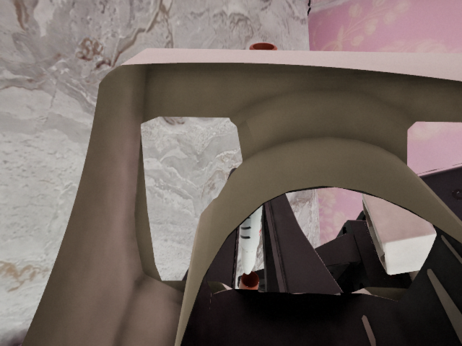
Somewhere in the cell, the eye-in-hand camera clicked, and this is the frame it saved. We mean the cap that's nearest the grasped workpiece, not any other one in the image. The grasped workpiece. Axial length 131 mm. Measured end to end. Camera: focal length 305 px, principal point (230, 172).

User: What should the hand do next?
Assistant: Tilt the grasped workpiece's tail end 4° to the right and 5° toward the viewer, pivoting on its leading end. Shift the grasped workpiece 2 mm to the right. Then guide it straight in.
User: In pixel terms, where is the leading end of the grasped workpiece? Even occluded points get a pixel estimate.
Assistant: (247, 273)
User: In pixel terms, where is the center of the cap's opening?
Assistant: (250, 279)
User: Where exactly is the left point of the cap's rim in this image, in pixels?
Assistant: (242, 277)
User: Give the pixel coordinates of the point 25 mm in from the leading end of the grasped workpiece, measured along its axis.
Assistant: (248, 249)
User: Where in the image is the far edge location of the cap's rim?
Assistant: (251, 271)
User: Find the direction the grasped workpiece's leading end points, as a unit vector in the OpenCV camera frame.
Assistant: [0.00, 0.74, 0.67]
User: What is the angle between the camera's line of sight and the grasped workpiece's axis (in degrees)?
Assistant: 30
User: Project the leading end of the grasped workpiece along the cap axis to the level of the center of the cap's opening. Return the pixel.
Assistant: (246, 277)
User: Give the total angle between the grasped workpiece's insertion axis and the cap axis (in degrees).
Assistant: 6
